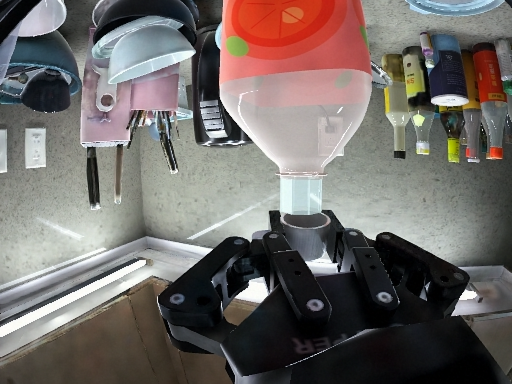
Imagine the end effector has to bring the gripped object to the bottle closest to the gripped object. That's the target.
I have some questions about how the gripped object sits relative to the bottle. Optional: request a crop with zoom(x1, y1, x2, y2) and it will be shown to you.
zoom(250, 180, 350, 280)
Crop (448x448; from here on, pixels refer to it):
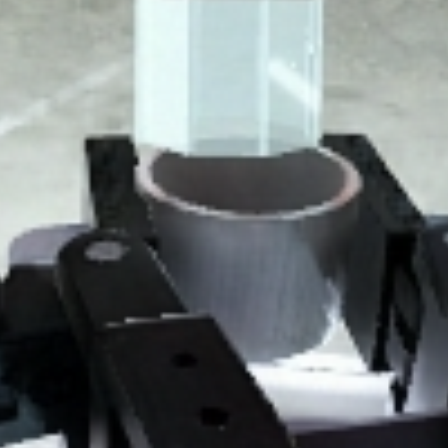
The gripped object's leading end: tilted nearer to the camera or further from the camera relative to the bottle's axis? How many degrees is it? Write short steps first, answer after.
Leading end at (249, 171)
20 mm back along its center line: (238, 295)
If it were straight, that would be at (243, 303)
The difference has a component of 7.2 px further from the camera
At about 2.43 px/mm, that's 7.2 / 2.43 = 3.0 mm
Its rear end leans asin(3.0 / 20) = 9° that way, so its leading end points nearer to the camera
Final answer: 9° nearer
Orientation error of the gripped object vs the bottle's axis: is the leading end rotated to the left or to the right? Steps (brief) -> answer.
Leading end at (249, 171)
20 mm back along its center line: (238, 295)
If it were straight, that would be at (243, 303)
The difference has a component of 4.5 px to the left
At about 6.79 px/mm, that's 4.5 / 6.79 = 0.7 mm
Its rear end leans asin(0.7 / 20) = 2° that way, so its leading end points to the right
Final answer: right
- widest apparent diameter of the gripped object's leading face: 226 px
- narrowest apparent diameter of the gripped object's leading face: 87 px
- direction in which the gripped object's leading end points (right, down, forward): [-0.01, -0.96, -0.29]
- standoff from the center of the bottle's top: 5.0 mm
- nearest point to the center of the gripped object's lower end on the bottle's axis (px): (225, 169)
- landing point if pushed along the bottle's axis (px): (250, 136)
